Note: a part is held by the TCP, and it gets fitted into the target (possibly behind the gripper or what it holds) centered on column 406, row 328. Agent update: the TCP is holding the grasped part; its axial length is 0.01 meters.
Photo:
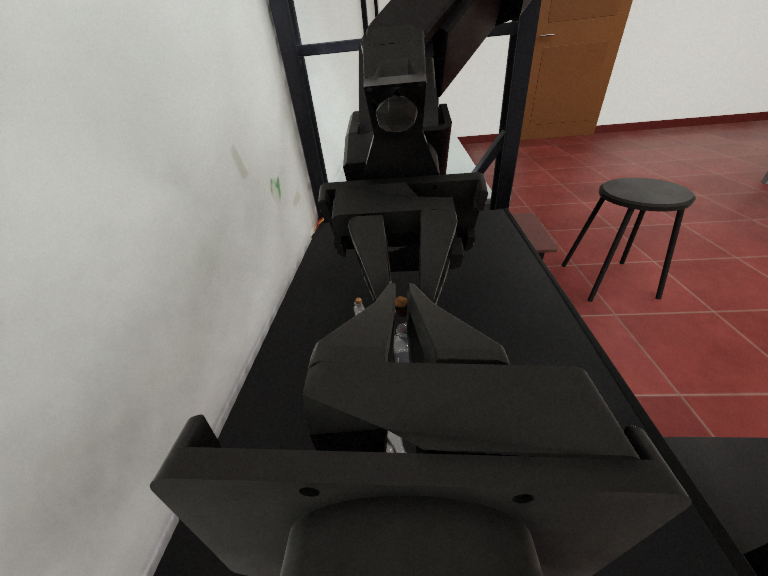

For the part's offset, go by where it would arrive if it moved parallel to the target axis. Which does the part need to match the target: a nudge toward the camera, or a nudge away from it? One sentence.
It needs a nudge toward the camera.
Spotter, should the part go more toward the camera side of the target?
Yes
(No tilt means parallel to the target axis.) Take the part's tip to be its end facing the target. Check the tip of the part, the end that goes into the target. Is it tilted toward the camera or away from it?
Away from it
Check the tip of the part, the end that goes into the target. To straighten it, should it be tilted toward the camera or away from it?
Toward the camera
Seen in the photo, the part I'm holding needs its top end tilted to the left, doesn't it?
No
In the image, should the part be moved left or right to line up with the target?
Right
